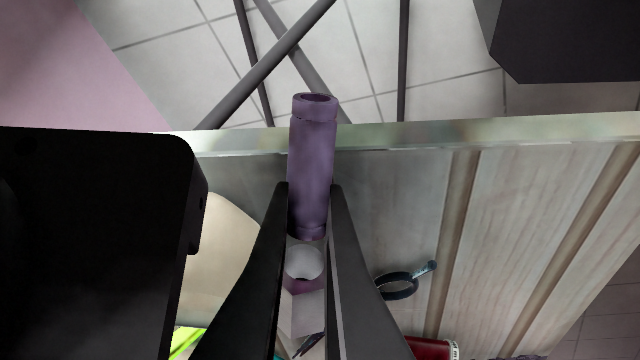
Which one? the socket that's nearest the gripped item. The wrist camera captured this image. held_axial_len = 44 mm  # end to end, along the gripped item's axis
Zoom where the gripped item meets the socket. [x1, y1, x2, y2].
[200, 50, 450, 300]
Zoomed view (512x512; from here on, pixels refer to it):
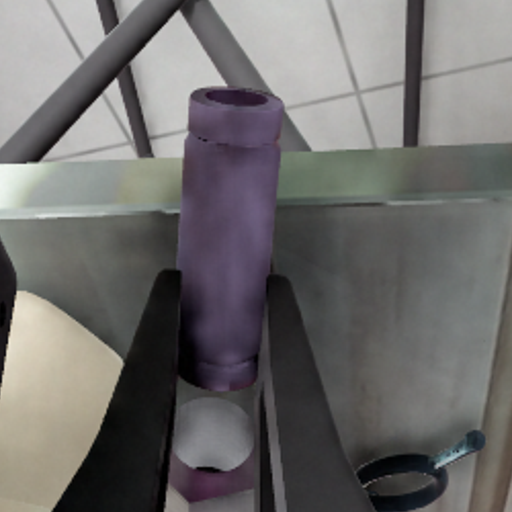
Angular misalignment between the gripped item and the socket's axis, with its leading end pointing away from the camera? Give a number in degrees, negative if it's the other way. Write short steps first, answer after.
If it were straight, the gripped item would be seen about 33° from end-on
It's seen about 58° from end-on
Its back end leans 58 - 33 = 25° further from the camera, so its leading end points nearer to the camera
Answer: -25
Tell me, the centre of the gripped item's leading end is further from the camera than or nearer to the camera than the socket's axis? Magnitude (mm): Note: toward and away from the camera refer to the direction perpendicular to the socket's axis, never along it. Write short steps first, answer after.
Leading end at [217, 370], socket at [211, 432]
Gap along the axis ≈ 17.4 mm
Pushed straight in, it lands at [213, 424]
Its miss has a component of 7.9 px further from the camera
Scale that way ≈ 5.17 px/mm
Offset = 7.9 / 5.17 = 1.5 mm
Answer: Further, 1.5 mm
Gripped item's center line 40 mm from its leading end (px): [234, 125]
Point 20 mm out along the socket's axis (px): [216, 369]
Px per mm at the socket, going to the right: 5.8
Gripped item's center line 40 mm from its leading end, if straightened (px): [230, 195]
